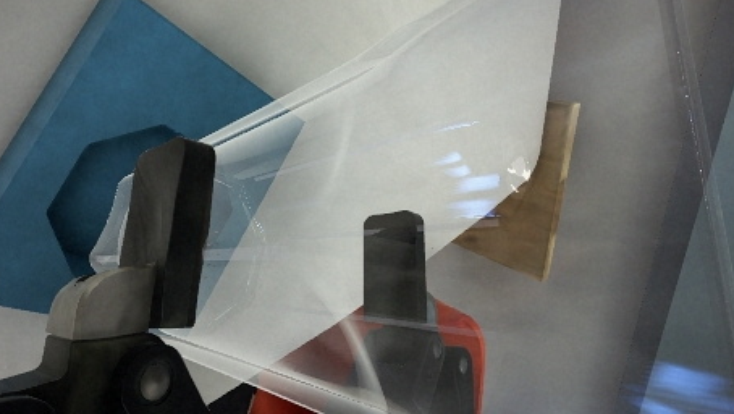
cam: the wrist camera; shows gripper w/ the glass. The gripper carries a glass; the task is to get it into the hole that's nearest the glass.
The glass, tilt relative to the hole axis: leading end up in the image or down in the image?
down
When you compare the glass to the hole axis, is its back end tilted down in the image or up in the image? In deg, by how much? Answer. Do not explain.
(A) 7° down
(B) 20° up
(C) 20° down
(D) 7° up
B
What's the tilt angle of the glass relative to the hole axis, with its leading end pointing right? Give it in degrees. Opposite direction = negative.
-13
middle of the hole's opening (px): (152, 211)
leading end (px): (191, 248)
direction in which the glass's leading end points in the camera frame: [-0.76, 0.14, 0.64]
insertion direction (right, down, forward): [-0.64, -0.26, 0.72]
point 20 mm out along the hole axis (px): (167, 226)
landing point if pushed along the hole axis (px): (151, 210)
